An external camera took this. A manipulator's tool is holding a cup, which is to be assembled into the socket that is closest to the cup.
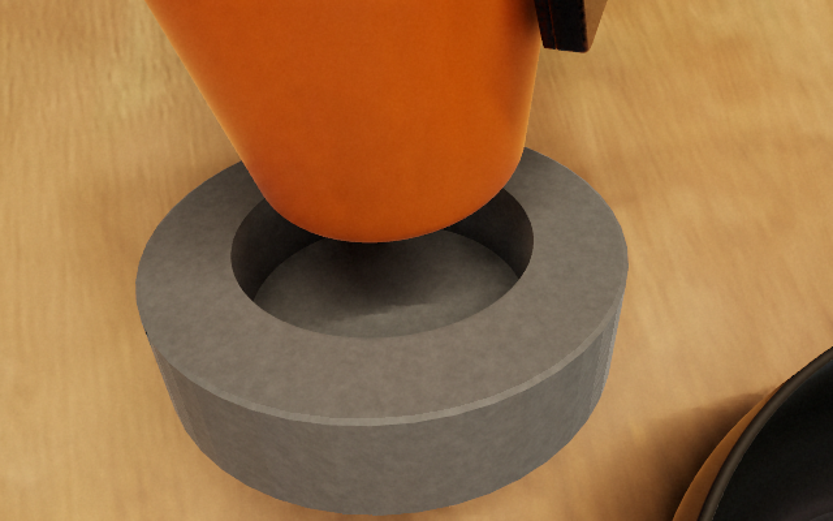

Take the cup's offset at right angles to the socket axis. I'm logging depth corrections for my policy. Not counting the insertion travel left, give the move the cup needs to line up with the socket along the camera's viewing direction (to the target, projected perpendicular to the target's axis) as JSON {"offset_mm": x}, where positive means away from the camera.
{"offset_mm": -7.1}

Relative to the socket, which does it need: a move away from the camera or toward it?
toward

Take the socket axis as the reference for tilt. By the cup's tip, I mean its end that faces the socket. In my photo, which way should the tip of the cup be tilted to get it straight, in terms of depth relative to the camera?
Toward the camera

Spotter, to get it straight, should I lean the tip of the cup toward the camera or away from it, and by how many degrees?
Toward the camera, 10°

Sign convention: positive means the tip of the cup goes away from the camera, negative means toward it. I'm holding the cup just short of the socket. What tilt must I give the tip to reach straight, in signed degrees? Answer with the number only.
-10

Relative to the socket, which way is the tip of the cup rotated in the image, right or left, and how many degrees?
Right, 6 degrees

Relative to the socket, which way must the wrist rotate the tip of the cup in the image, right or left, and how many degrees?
Left, 6 degrees

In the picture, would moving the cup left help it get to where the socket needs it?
Yes
